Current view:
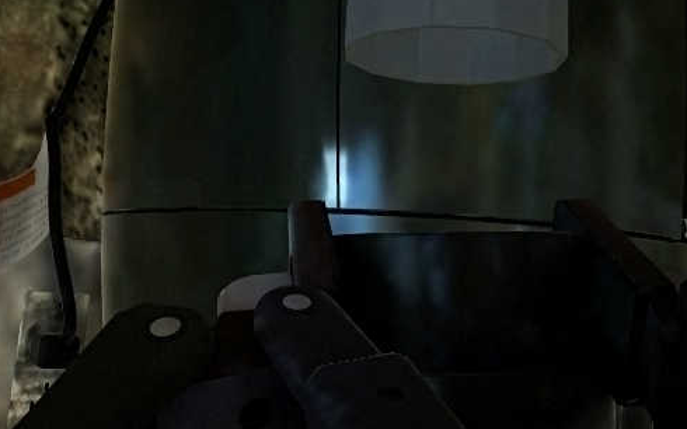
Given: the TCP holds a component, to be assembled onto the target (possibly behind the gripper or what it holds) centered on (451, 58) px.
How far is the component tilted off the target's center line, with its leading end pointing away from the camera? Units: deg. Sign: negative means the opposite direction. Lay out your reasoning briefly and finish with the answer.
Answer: Leading end at (447, 234)
30 mm back along its center line: (456, 402)
If it were straight, that would be at (441, 402)
The difference has a component of 0.5 px farther from the camera
At about 0.69 px/mm, that's 0.5 / 0.69 = 0.7 mm
Its tail end leans asin(0.7 / 30) = 1° that way, so its leading end points closer to the camera
Answer: -1
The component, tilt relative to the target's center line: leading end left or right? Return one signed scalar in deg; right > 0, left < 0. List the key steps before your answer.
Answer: Leading end at (447, 234)
30 mm back along its center line: (456, 402)
If it were straight, that would be at (441, 402)
The difference has a component of 14.5 px right
At about 5.68 px/mm, that's 14.5 / 5.68 = 2.6 mm
Its tail end leans asin(2.6 / 30) = 5° that way, so its leading end points left
Answer: -5
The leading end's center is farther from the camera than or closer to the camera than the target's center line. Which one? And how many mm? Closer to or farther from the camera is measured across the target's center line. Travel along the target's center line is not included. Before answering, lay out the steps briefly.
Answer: Leading end at (447, 234), target at (451, 58)
Gap along the axis ≈ 32.0 mm
Pushed straight on, it lands at (452, 69)
Its miss has a component of 10.8 px farther from the camera
Scale that way ≈ 1.37 px/mm
Offset = 10.8 / 1.37 = 7.9 mm
Answer: 7.9 mm farther
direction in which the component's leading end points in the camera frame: [-0.02, -0.98, 0.21]
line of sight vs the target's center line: 74°
